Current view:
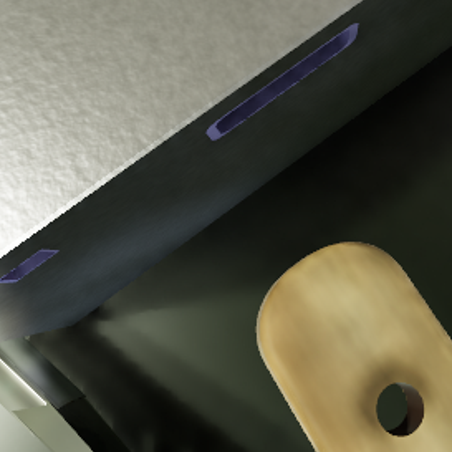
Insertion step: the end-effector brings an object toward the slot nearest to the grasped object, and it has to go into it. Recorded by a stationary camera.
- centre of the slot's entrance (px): x=284, y=82
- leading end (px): x=299, y=261
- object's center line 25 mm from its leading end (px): x=407, y=429
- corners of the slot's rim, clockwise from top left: x=213, y=124, x=350, y=26, x=347, y=45, x=221, y=135
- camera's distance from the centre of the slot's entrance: 10.6 cm
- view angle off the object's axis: 90°
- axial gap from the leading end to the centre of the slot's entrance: 0.0213 m
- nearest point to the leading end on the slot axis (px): x=375, y=203
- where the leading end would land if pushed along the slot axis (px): x=209, y=135

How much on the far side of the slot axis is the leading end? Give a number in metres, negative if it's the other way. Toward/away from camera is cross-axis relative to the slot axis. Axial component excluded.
-0.0012

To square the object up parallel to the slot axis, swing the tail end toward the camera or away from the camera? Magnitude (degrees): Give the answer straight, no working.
toward, 1°

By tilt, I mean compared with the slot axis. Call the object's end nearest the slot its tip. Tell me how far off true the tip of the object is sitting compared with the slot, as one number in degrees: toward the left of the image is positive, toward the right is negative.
-3°

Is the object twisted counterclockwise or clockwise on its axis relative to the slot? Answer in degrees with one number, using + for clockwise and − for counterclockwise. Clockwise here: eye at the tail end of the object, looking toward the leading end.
11
